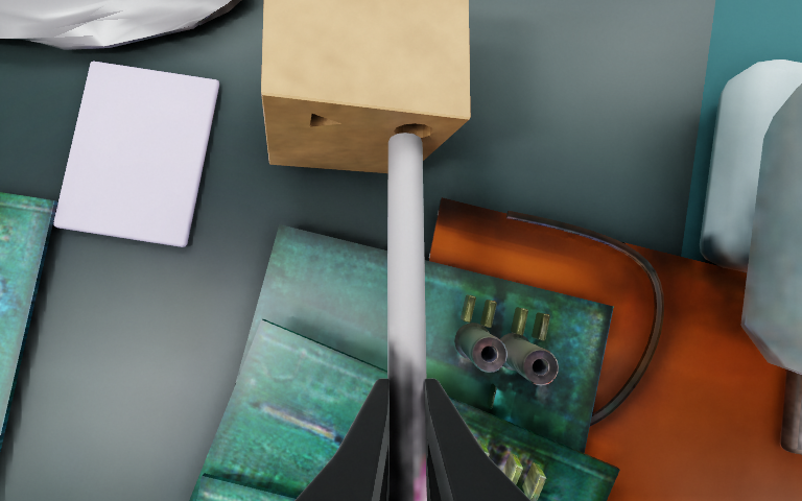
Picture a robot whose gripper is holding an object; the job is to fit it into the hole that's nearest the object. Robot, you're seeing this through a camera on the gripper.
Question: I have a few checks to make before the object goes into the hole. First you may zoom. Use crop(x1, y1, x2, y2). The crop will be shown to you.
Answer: crop(310, 50, 480, 220)
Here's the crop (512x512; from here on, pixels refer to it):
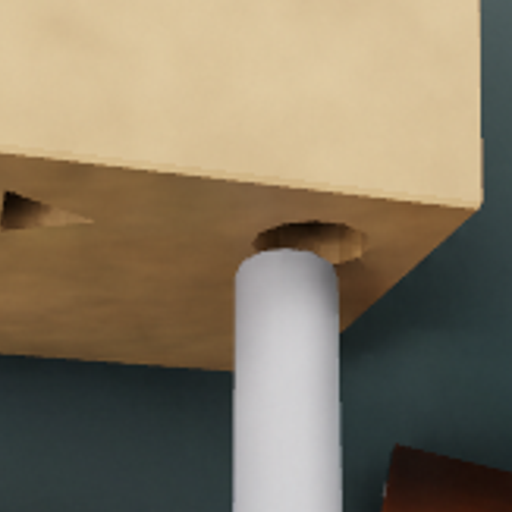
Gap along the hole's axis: 2 mm
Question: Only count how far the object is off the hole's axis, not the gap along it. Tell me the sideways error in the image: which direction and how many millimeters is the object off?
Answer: Left, 2 mm
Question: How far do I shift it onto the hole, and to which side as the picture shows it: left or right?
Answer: 2 mm to the right
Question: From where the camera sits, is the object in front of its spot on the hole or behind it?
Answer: behind
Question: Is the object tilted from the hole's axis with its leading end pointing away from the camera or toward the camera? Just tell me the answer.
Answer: Away
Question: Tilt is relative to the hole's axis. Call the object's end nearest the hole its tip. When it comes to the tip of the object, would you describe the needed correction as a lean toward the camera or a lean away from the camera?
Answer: Toward
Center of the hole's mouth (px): (311, 244)
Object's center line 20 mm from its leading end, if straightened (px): (286, 473)
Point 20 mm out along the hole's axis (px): (312, 449)
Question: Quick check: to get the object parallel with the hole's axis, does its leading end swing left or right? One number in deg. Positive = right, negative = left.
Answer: 0.4
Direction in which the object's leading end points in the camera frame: [0.00, -0.97, 0.23]
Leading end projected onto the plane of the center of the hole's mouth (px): (286, 251)
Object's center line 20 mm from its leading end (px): (287, 465)
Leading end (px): (286, 271)
